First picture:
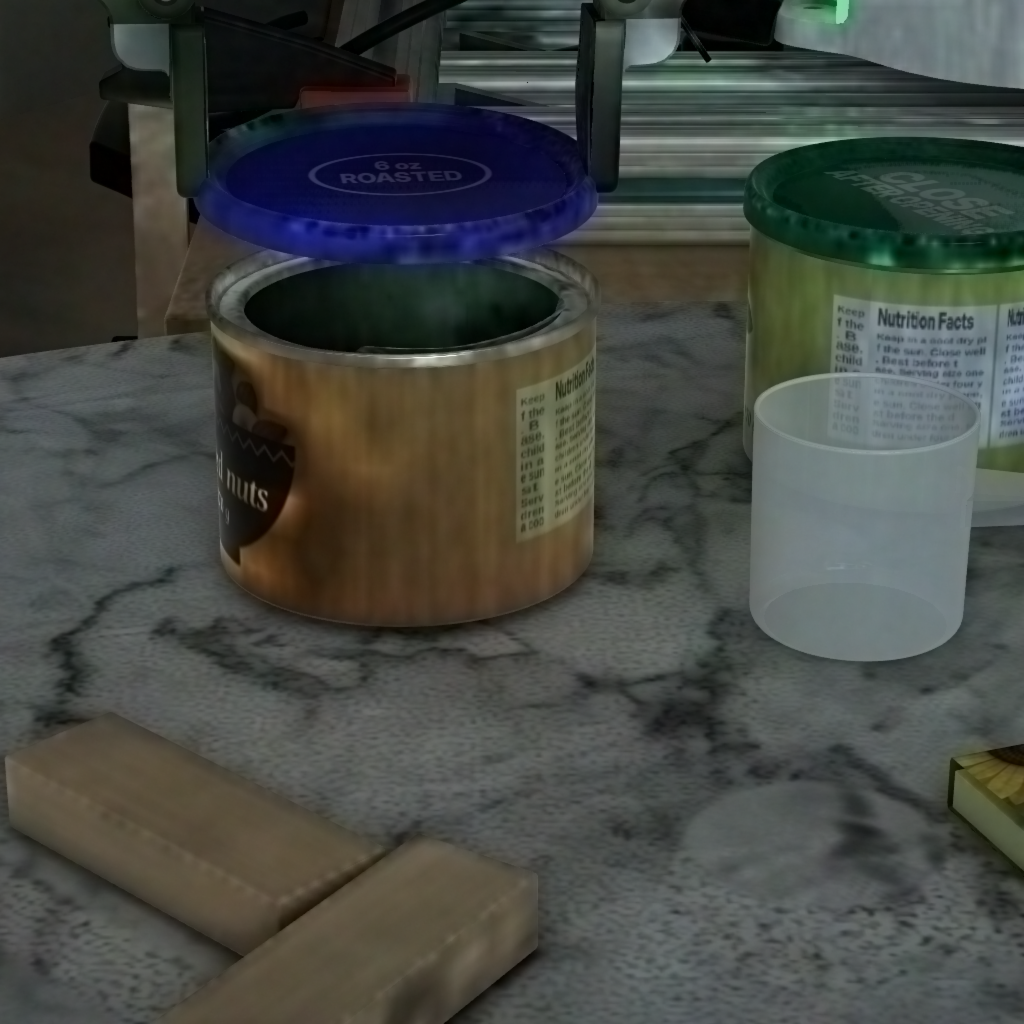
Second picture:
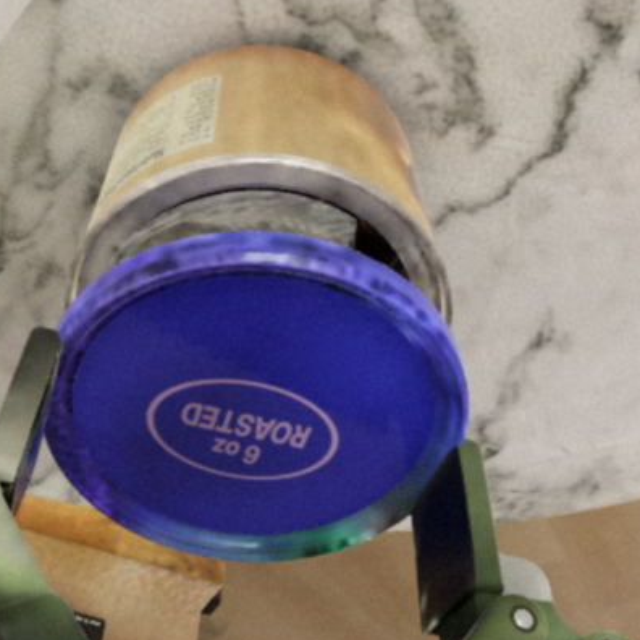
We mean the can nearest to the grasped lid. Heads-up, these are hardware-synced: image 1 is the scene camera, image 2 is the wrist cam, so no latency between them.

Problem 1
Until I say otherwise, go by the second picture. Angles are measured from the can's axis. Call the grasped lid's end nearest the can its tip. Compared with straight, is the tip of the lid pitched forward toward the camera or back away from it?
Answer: The tip is pitched back away from the camera.
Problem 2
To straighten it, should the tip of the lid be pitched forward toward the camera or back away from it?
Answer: The tip should be pitched forward toward the camera.
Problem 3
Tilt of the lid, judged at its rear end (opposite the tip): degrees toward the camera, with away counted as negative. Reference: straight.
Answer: 3°
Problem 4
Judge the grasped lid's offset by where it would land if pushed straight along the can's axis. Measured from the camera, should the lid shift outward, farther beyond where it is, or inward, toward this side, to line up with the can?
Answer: Inward
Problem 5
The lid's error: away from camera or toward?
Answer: Away from the camera.
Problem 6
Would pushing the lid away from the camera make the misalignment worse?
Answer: Yes
